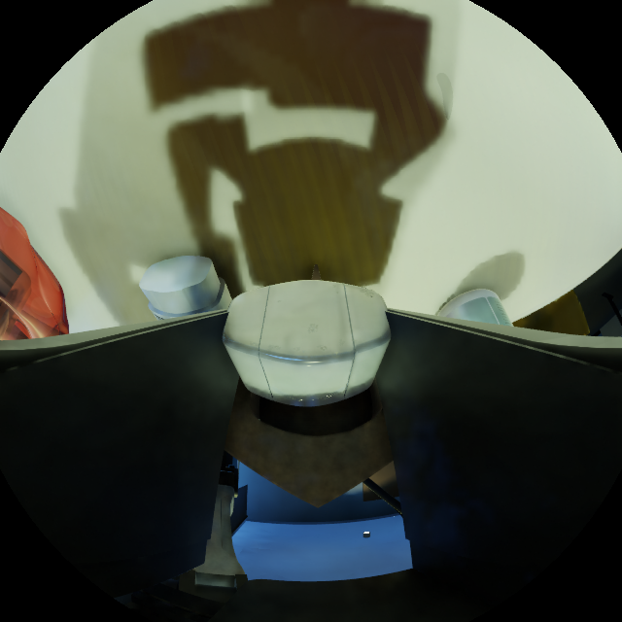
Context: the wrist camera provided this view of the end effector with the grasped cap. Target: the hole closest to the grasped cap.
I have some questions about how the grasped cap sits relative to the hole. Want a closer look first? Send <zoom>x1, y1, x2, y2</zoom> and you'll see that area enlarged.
<zoom>160, 240, 430, 510</zoom>
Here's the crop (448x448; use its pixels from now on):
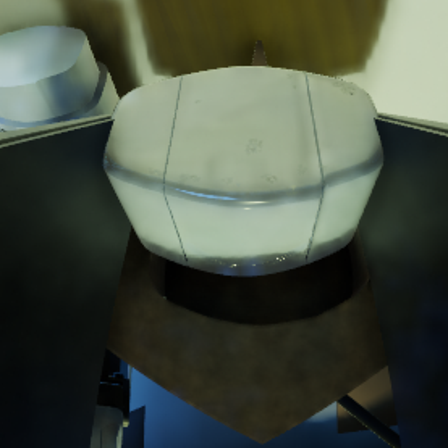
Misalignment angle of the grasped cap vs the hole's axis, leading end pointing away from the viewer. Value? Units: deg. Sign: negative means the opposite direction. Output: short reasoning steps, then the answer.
Leading end at (245,208)
20 mm back along its center line: (243,147)
If it were straight, that would be at (244,158)
The difference has a component of 11.0 px away from the viewer
At about 5.0 px/mm, that's 11.0 / 5.0 = 2.2 mm
Its tail end leans asin(2.2 / 20) = 6° that way, so its leading end points toward the viewer
Final answer: -6
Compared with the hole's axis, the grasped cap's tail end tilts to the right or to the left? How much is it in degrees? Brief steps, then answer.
Leading end at (245,208)
20 mm back along its center line: (243,147)
If it were straight, that would be at (244,158)
The difference has a component of 1.7 px to the left
At about 5.97 px/mm, that's 1.7 / 5.97 = 0.3 mm
Its tail end leans asin(0.3 / 20) = 1° that way, so its leading end points to the right
Final answer: Left, 1°
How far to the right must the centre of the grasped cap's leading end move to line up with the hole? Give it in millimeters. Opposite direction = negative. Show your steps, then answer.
Leading end at (245,208), hole at (260,250)
Gap along the axis ≈ 4.1 mm
Pushed straight in, it lands at (246,216)
Its miss has a component of 14.9 px to the left
Scale that way ≈ 4.71 px/mm
Offset = 14.9 / 4.71 = 3.2 mm
Final answer: 3.2
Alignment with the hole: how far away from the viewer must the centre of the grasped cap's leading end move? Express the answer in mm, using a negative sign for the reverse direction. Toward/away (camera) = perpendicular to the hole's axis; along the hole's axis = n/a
-8.0
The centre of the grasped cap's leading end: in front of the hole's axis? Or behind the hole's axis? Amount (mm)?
Behind, 8.0 mm
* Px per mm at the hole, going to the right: 4.8
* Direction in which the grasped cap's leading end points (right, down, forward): [0.01, 0.70, 0.72]
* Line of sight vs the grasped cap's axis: 31°
